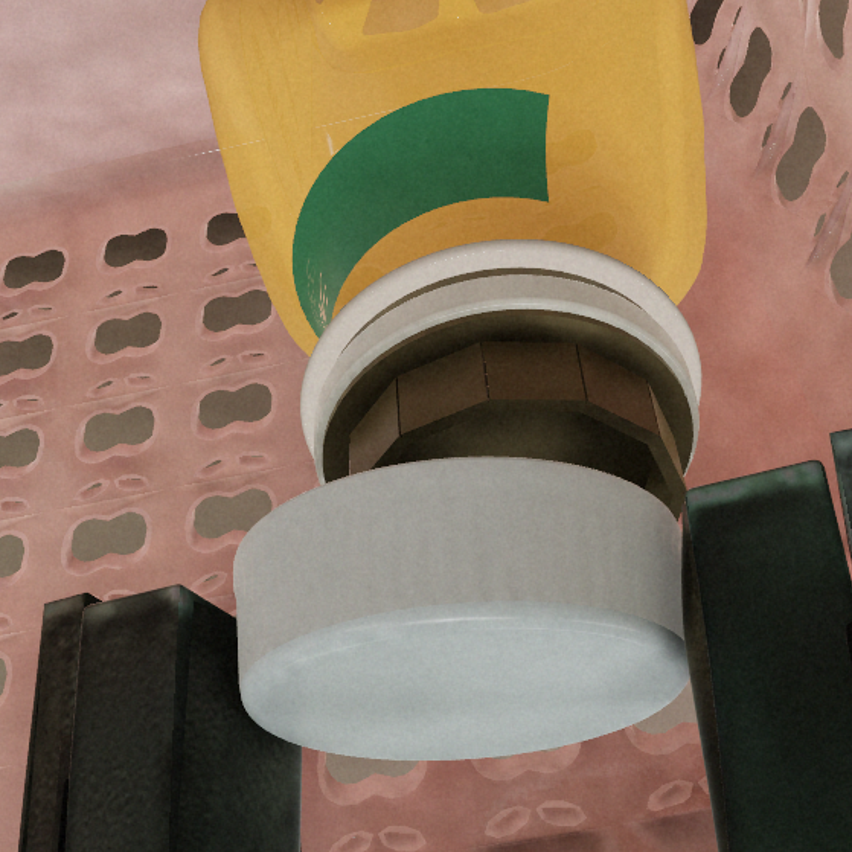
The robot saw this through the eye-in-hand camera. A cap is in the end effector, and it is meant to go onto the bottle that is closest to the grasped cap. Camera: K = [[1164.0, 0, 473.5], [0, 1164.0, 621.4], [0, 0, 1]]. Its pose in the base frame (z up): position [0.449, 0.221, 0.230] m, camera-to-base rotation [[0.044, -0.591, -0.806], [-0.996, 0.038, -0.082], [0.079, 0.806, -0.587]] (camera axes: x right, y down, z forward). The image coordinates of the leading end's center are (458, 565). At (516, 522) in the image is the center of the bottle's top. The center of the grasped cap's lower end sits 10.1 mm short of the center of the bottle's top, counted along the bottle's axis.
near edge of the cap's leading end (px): (437, 456)
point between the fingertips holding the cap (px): (462, 550)
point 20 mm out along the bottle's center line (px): (539, 695)
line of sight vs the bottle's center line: 50°
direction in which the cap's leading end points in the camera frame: [-0.07, -0.93, 0.37]
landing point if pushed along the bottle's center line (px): (451, 481)
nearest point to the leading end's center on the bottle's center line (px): (527, 604)
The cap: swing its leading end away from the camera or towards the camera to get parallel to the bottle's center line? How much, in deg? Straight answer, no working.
away, 14°
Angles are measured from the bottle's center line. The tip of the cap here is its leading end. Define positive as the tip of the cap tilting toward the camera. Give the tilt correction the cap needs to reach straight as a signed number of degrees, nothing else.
-14
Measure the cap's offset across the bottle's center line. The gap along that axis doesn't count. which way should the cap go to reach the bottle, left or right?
right
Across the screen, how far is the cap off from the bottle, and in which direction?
5.8 mm to the left
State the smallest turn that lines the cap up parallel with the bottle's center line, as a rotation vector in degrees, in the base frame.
[0, 15, 0]
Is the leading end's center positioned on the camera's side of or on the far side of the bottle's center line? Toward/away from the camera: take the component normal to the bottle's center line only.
camera's side
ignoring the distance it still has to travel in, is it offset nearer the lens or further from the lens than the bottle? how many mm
nearer the lens, 6.9 mm
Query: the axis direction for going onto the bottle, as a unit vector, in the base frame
[0.00, 0.00, -1.00]
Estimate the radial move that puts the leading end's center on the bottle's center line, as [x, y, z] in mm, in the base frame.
[-6.2, -6.6, 0.0]
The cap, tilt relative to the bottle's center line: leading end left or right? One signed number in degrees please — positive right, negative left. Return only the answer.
+1
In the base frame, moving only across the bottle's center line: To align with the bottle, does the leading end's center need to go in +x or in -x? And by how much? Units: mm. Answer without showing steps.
-x, 6.2 mm
